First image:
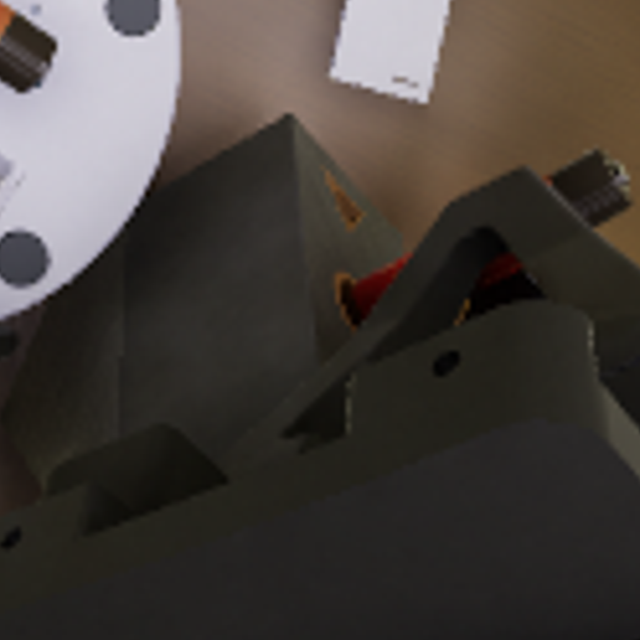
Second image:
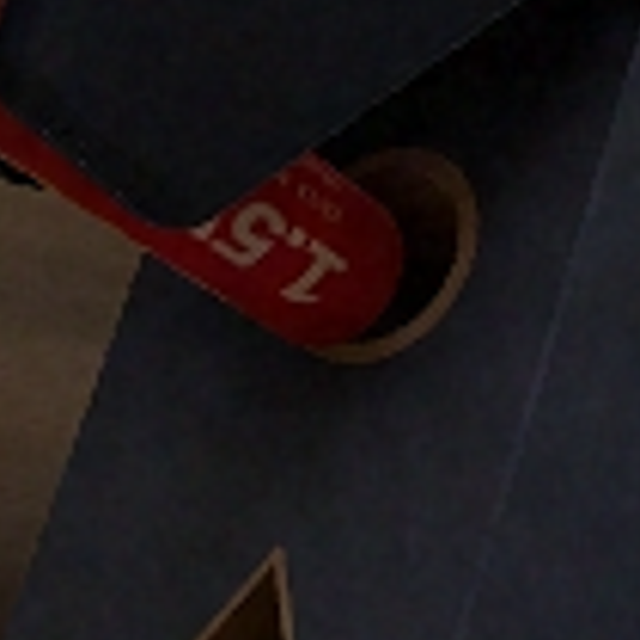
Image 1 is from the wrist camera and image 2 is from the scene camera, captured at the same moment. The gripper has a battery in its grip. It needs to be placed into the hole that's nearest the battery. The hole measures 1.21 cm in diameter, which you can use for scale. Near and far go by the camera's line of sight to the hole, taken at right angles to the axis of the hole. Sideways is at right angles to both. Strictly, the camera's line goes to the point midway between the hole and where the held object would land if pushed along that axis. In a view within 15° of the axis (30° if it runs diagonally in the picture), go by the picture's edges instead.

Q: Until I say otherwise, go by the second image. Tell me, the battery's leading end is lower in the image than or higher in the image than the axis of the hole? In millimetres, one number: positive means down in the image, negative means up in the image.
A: 2.5
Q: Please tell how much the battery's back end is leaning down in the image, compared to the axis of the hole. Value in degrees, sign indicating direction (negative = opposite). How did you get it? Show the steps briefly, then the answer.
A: Leading end at [339, 276]
10 mm back along its center line: [238, 205]
If it were straight, that would be at [237, 207]
The difference has a component of 1.9 px up in the image
At about 17.15 px/mm, that's 1.9 / 17.15 = 0.1 mm
Its back end leans asin(0.1 / 10) = 1° that way, so its leading end points down in the image
So: -1
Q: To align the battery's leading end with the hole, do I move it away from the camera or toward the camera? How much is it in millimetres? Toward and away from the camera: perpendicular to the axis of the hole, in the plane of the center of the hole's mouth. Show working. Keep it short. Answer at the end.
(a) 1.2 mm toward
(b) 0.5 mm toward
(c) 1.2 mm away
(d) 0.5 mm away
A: The second image: leading end at [339, 276], hole at [377, 253]
The first image: leading end at [370, 312], hole at [361, 315]
Let g be the gap along the axis, d the offset away from the second image's camera, and s the offset downward in the second image
s ≈ 2.5 mm
In the second image it looks 1.1 mm out along the axis: 0.69 g + 0.72 d - 0.01 s = 1.1
In the first image it looks 0.3 mm across the axis (down is positive): 0.95 d - 0.32 s = 0.3
Solving: g = 0.4 mm, d = 1.2 mm
So: a
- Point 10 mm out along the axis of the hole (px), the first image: [417, 284]
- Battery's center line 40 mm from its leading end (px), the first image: [598, 186]
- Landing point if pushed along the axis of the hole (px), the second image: [343, 279]
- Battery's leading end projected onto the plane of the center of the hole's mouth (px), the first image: [367, 313]
